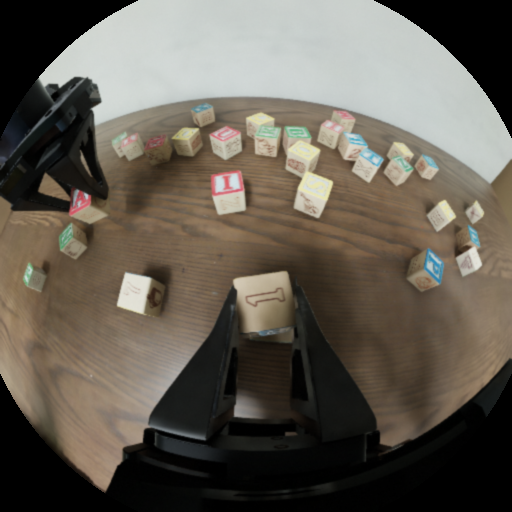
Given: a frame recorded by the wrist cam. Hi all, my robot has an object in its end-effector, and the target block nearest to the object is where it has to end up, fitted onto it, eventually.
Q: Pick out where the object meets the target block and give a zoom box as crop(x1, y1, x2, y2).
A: crop(180, 260, 300, 380)
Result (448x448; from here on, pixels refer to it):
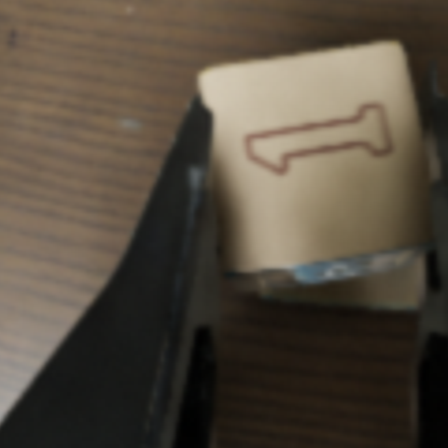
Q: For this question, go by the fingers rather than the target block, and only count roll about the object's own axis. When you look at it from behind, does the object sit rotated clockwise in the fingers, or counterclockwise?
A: counterclockwise
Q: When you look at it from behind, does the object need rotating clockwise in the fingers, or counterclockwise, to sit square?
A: clockwise
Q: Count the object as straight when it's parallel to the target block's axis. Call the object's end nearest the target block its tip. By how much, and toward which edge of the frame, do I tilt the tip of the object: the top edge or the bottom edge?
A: 6° toward the top edge
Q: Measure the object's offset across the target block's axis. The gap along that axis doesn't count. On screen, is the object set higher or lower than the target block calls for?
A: higher
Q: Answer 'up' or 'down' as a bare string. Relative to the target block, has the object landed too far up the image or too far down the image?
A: up
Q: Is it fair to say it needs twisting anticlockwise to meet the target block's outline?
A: No
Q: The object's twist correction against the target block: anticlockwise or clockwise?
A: The twist correction is clockwise.
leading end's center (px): [313, 197]
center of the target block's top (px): [348, 225]
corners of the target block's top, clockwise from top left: [279, 137], [430, 150], [418, 312], [261, 299]
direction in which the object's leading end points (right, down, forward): [0.02, 0.48, 0.88]
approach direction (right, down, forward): [0.01, 0.38, 0.93]
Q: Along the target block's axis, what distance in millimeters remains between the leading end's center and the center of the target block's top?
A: Hard to tell from nearly end-on: probably 1 to 15 mm. A look from the side would settle it.
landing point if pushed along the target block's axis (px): [312, 200]
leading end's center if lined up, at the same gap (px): [351, 222]
